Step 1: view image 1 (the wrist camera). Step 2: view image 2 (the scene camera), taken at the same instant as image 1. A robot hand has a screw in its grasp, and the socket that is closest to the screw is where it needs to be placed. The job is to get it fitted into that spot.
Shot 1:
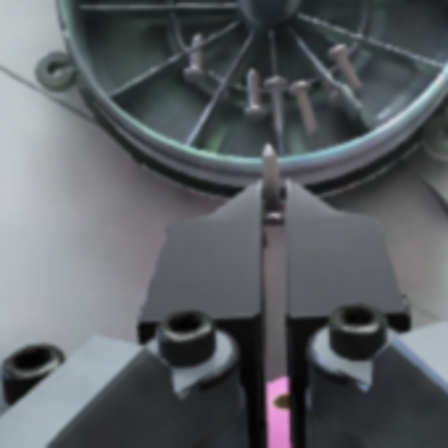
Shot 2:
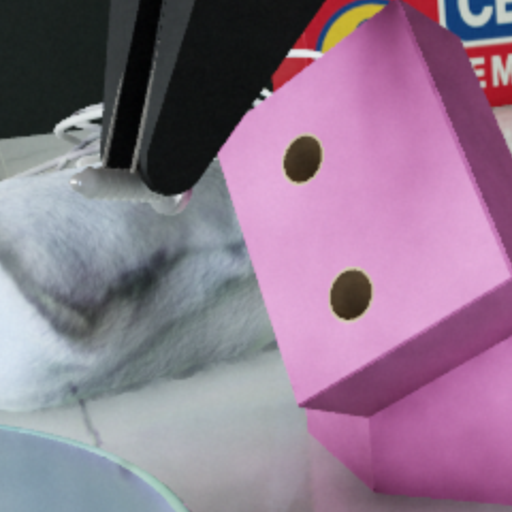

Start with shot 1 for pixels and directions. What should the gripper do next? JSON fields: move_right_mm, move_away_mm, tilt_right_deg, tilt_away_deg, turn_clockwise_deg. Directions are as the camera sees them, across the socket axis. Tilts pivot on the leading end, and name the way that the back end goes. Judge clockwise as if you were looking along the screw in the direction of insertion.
{"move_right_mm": 0.2, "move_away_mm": 6.2, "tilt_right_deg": 0, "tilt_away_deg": -11, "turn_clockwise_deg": 0}
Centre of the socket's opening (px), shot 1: (291, 401)
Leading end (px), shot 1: (275, 228)
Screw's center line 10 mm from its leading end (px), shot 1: (270, 173)
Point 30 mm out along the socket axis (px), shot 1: (278, 244)
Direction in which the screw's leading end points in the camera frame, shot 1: [0.09, 0.98, -0.19]
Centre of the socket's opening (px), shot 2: (350, 294)
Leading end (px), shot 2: (179, 188)
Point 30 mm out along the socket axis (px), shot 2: (196, 250)
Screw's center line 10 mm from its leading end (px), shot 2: (110, 184)
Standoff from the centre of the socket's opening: 0.0345 m
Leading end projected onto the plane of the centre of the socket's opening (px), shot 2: (359, 249)
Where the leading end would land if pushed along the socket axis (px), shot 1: (291, 416)
